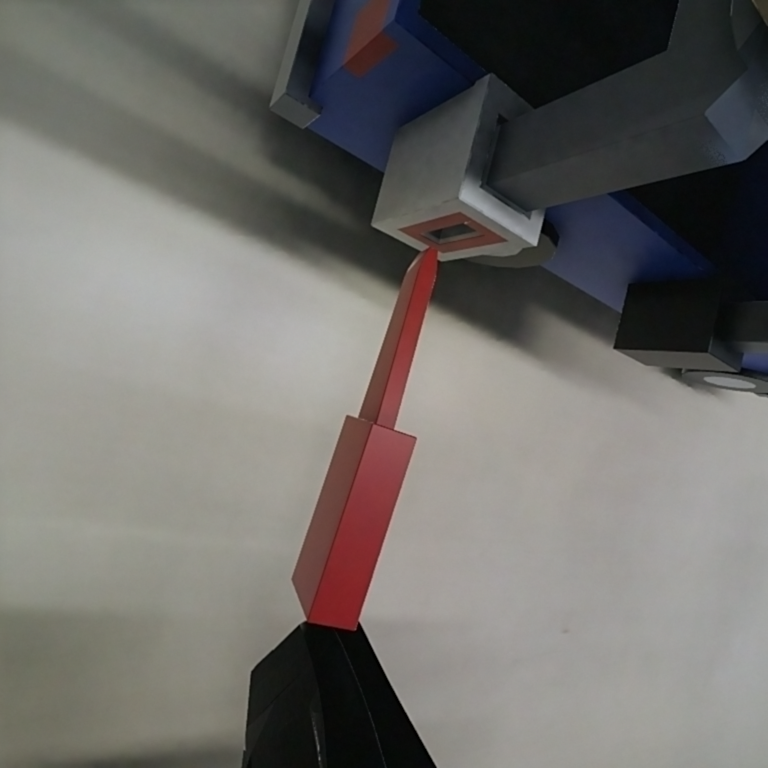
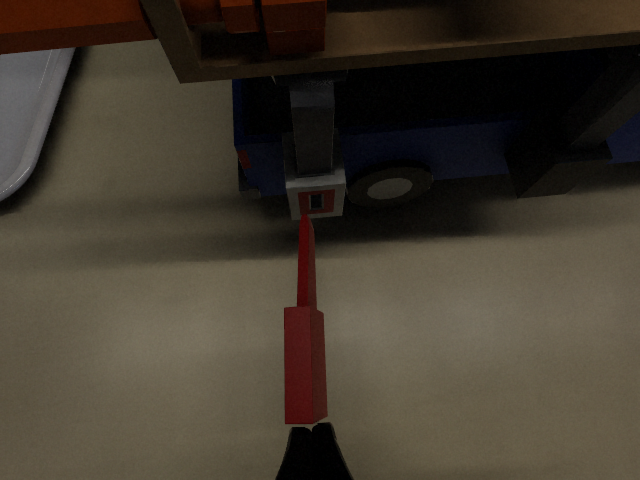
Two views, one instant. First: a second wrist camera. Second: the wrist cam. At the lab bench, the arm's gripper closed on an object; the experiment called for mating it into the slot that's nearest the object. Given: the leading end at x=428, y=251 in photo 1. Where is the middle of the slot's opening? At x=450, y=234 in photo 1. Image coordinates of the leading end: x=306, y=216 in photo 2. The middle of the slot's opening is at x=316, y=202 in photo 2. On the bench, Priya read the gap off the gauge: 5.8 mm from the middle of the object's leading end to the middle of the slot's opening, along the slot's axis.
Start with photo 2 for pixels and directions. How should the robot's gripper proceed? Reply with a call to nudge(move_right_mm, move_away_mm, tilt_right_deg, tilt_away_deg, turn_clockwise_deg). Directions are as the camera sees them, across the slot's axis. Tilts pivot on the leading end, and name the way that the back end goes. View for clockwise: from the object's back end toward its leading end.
nudge(4.6, 0.3, 3, 0, 16)
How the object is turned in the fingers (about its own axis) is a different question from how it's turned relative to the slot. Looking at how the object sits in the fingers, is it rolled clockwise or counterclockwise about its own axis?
Counterclockwise
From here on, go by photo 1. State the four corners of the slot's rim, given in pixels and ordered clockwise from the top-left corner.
x=422, y=233, x=464, y=224, x=481, y=235, x=439, y=242
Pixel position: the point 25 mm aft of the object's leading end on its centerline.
x=390, y=365
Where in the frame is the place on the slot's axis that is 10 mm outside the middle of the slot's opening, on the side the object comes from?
x=438, y=279
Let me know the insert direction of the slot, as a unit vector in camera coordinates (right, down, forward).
[0.27, -0.96, 0.05]
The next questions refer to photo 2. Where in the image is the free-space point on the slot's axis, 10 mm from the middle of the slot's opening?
x=318, y=225
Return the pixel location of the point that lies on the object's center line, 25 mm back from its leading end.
x=308, y=279
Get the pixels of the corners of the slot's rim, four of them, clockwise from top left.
x=310, y=195, x=323, y=194, x=322, y=208, x=310, y=209
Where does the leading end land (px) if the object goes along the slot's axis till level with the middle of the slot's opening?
x=305, y=203
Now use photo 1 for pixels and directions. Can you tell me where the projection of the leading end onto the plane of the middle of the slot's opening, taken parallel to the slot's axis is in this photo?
x=435, y=225
